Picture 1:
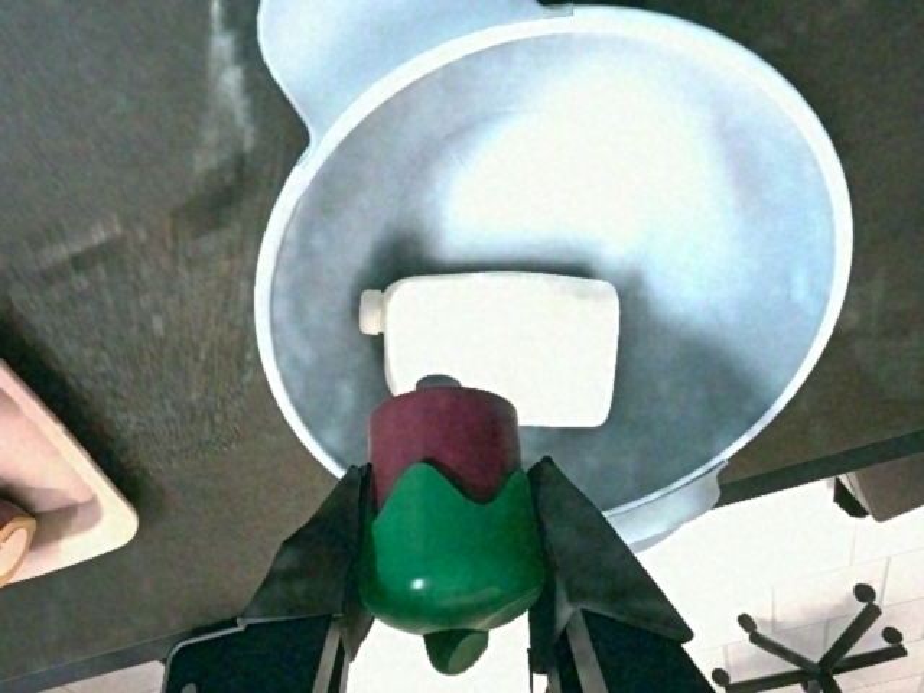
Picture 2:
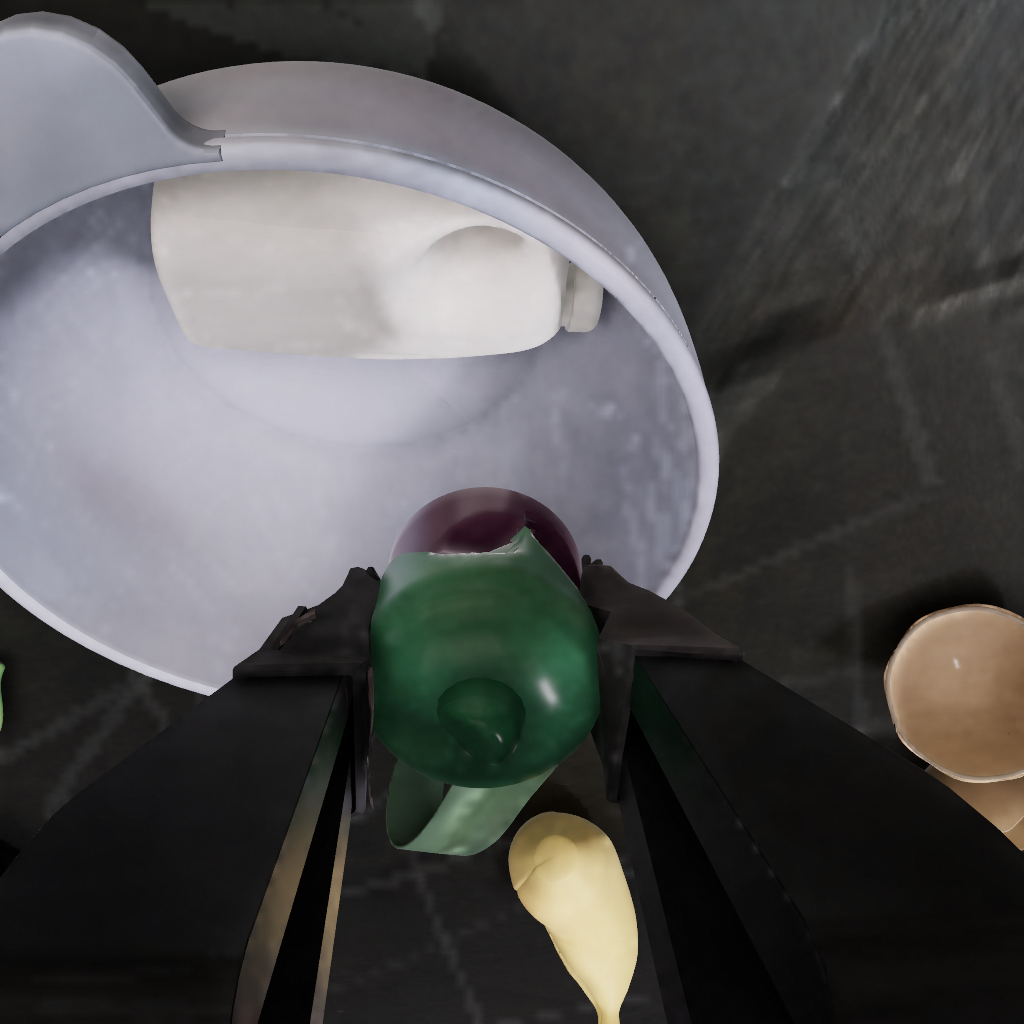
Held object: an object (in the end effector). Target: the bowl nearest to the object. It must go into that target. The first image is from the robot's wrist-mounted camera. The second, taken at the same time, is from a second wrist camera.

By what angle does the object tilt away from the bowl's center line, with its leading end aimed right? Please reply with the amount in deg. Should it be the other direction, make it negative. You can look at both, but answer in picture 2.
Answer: 3
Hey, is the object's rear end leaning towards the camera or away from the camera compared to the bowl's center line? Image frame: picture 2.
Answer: towards
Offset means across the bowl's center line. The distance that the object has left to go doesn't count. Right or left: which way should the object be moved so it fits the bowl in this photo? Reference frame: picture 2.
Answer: left
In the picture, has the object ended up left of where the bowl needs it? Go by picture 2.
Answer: No
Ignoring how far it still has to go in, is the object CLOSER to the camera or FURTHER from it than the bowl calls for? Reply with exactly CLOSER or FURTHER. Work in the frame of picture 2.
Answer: CLOSER
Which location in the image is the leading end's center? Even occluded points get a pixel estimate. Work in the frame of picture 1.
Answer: (443, 418)
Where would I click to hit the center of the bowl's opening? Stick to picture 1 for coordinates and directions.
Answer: (557, 346)
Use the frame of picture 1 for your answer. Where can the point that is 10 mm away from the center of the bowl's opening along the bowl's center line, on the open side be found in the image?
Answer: (568, 375)
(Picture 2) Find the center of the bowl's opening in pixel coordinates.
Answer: (326, 505)
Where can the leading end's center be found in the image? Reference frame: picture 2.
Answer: (484, 572)
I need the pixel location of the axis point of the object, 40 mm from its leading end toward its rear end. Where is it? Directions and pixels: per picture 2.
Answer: (483, 740)
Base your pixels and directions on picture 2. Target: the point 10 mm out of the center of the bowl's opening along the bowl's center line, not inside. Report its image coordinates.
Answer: (319, 554)
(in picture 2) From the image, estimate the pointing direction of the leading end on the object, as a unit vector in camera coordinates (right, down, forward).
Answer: [-0.02, -0.41, 0.91]
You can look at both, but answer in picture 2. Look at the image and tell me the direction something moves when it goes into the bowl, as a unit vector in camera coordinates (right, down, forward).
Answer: [-0.02, -0.74, 0.68]
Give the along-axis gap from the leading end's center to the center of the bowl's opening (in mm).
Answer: 16.8 mm
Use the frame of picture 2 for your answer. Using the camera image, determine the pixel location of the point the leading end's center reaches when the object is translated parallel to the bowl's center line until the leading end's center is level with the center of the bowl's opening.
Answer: (484, 487)
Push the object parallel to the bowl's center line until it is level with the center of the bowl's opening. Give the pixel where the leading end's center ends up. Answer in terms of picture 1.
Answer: (439, 363)
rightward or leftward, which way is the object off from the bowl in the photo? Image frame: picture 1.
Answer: leftward
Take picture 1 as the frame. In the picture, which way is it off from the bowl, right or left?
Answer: left
